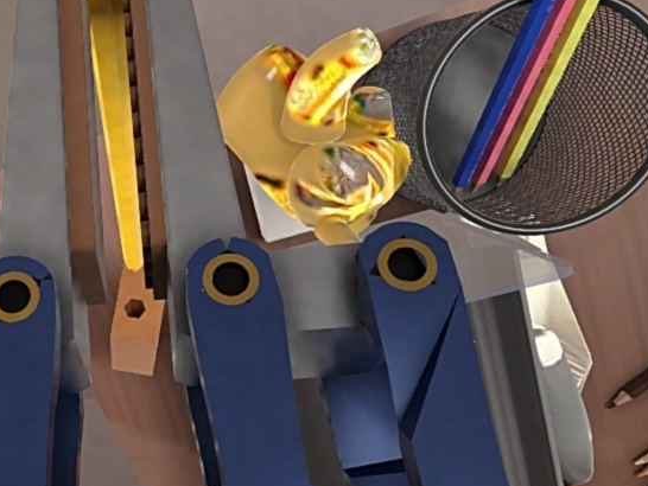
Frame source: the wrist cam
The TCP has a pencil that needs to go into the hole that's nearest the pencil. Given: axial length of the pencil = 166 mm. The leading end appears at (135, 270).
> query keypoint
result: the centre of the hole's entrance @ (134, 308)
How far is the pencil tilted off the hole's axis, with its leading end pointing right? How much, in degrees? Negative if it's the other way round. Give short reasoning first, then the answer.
Leading end at (135, 270)
50 mm back along its center line: (130, 222)
If it were straight, that would be at (138, 205)
The difference has a component of 7.4 px left
At about 3.37 px/mm, that's 7.4 / 3.37 = 2.2 mm
Its rear end leans asin(2.2 / 50) = 3° that way, so its leading end points right
Answer: 3
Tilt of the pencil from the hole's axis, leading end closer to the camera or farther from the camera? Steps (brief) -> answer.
Leading end at (135, 270)
50 mm back along its center line: (130, 222)
If it were straight, that would be at (138, 205)
The difference has a component of 16.6 px closer to the camera
At about 3.02 px/mm, that's 16.6 / 3.02 = 5.5 mm
Its rear end leans asin(5.5 / 50) = 6° that way, so its leading end points farther from the camera
Answer: Farther
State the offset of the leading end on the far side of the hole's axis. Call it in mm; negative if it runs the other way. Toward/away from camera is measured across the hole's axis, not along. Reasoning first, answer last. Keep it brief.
Leading end at (135, 270), hole at (134, 308)
Gap along the axis ≈ 49.4 mm
Pushed straight in, it lands at (133, 316)
Its miss has a component of 7.5 px closer to the camera
Scale that way ≈ 2.24 px/mm
Offset = 7.5 / 2.24 = 3.3 mm
Answer: -3.3
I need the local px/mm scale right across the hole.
2.4
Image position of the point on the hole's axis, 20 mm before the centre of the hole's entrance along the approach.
(135, 291)
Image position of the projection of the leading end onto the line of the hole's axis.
(136, 261)
